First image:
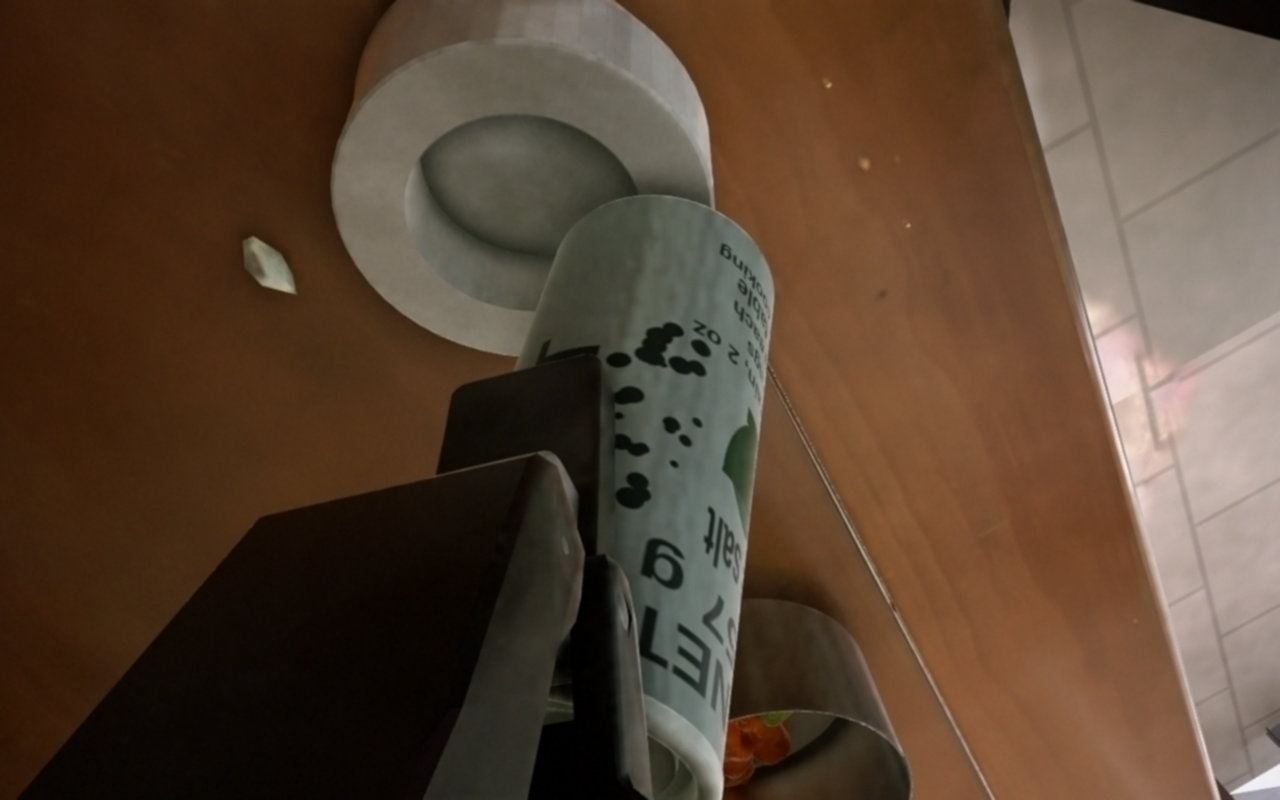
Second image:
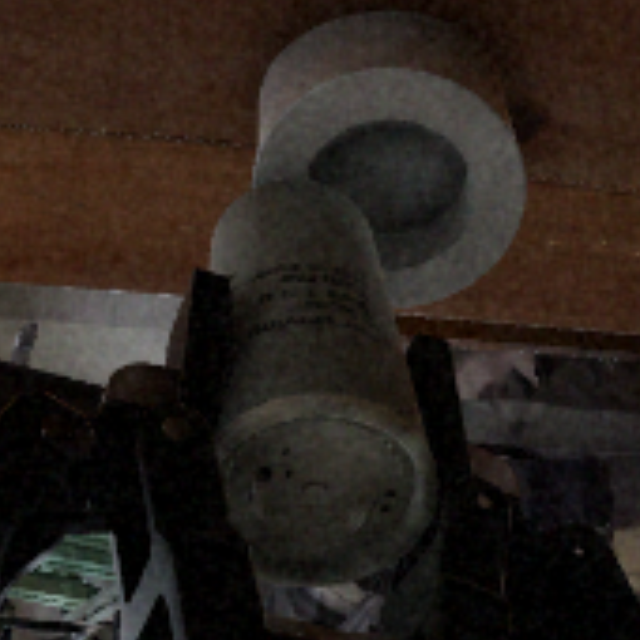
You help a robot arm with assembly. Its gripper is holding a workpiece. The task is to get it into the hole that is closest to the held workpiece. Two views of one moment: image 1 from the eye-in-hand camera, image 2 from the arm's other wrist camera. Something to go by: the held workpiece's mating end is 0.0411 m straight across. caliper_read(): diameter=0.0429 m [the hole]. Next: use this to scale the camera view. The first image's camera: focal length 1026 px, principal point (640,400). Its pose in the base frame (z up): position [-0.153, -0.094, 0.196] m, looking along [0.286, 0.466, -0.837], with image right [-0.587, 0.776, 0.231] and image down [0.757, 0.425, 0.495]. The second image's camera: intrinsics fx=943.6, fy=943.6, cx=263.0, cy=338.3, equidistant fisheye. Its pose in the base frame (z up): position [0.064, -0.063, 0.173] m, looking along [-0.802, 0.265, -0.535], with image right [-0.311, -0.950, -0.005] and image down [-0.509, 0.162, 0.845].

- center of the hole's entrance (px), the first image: (524,220)
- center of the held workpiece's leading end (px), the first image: (663,286)
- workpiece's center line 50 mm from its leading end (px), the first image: (614,489)
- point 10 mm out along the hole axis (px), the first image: (519,254)
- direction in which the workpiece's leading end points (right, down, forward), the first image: [0.16, -0.69, 0.71]
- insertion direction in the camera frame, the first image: [0.00, -0.71, 0.70]
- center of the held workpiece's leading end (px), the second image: (292,251)
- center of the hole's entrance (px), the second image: (389,197)
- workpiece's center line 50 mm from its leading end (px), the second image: (303,358)
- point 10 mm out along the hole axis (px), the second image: (390,218)
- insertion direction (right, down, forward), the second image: [0.09, -0.62, 0.78]
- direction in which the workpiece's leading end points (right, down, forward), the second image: [-0.02, -0.52, 0.85]
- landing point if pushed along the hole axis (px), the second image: (293,241)
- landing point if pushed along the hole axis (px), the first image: (662,271)

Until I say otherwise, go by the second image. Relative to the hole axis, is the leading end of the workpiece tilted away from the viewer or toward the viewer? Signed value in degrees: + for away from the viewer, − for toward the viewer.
7

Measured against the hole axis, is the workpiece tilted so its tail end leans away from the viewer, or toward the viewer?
toward

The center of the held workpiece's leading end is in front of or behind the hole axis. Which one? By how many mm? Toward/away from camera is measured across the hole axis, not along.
behind, 14.1 mm

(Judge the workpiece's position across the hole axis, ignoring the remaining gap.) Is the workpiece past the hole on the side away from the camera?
Yes

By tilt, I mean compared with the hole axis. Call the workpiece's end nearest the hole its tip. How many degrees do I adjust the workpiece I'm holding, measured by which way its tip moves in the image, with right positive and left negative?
6°

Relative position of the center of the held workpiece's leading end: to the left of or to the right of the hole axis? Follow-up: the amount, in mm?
left, 23.7 mm
